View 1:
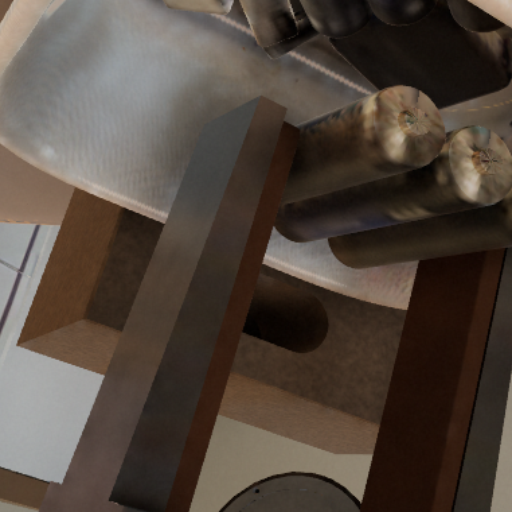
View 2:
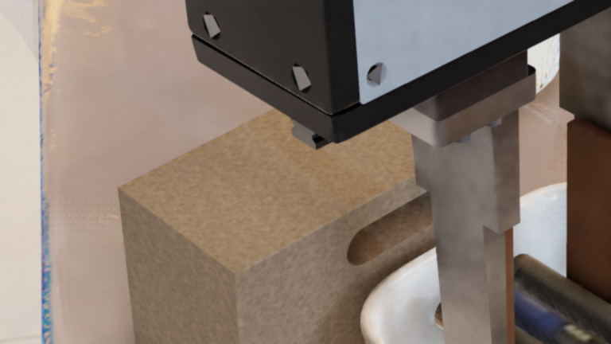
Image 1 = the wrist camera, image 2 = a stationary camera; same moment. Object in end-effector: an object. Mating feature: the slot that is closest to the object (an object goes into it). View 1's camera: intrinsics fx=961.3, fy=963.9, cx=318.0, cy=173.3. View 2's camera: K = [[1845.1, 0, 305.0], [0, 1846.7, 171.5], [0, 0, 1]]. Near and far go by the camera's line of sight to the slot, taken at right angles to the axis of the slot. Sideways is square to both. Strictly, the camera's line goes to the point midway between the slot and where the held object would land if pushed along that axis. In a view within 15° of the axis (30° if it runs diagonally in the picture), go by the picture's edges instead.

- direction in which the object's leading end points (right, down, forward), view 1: [-0.51, 0.16, 0.84]
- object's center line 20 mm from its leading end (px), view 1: [369, 193]
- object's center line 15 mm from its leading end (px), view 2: [527, 317]
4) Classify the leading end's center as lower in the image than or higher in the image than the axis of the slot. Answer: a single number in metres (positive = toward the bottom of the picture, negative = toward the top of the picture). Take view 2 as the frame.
0.002
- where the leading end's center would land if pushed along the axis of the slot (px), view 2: [415, 244]
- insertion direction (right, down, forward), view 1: [-0.50, 0.24, 0.83]
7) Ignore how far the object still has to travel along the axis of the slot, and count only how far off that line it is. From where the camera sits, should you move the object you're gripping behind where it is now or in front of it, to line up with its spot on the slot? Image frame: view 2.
In front
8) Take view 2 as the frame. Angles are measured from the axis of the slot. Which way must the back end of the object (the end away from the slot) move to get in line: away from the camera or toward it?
Away from the camera
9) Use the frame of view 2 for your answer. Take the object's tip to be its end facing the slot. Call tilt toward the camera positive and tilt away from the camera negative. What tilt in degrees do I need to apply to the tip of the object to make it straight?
+4.6°
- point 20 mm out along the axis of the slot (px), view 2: [457, 264]
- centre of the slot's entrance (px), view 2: [398, 225]
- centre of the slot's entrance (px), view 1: [246, 300]
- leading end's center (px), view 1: [295, 212]
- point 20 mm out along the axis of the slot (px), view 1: [303, 282]
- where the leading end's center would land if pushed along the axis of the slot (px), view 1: [231, 240]
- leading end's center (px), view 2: [482, 289]
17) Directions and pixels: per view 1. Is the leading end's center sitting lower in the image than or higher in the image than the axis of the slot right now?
higher
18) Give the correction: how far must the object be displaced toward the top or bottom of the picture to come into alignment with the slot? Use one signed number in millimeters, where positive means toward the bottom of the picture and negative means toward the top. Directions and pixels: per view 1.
+10 mm
